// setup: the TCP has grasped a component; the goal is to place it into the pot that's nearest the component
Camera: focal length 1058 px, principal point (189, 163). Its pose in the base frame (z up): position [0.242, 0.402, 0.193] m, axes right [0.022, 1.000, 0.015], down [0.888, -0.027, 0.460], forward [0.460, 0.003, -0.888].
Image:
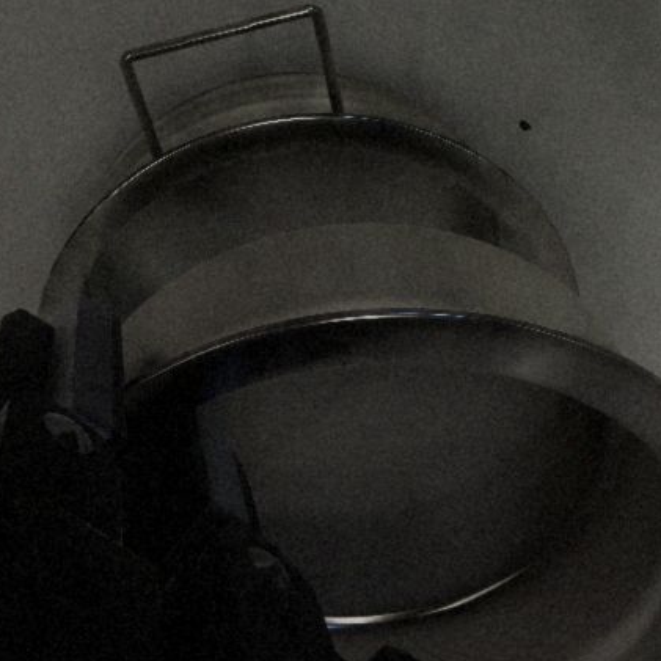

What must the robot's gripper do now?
Swing the component's rear end 2.7° to the right and 2.2° toward the viewer, pivoting on its leading end. Move the component 4 mm to the left and 4 mm away from the viewer. Then guide it straight in.

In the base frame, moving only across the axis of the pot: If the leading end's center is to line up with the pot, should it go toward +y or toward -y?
-y

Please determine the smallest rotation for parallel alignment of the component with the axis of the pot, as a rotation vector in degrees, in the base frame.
[-2, -3, 0]

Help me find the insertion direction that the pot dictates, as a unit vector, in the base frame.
[0.00, 0.00, -1.00]

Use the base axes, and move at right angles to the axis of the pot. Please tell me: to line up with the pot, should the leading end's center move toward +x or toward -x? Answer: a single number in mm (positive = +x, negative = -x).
5
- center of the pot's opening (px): (307, 363)
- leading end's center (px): (349, 444)
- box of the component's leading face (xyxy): [81, 217, 625, 619]
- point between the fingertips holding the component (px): (104, 390)
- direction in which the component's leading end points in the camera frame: [0.02, -0.50, 0.86]
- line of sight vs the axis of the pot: 38.7°
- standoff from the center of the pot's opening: 27 mm
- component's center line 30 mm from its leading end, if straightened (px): (383, 603)
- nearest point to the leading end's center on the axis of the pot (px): (326, 469)
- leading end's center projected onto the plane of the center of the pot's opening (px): (326, 339)
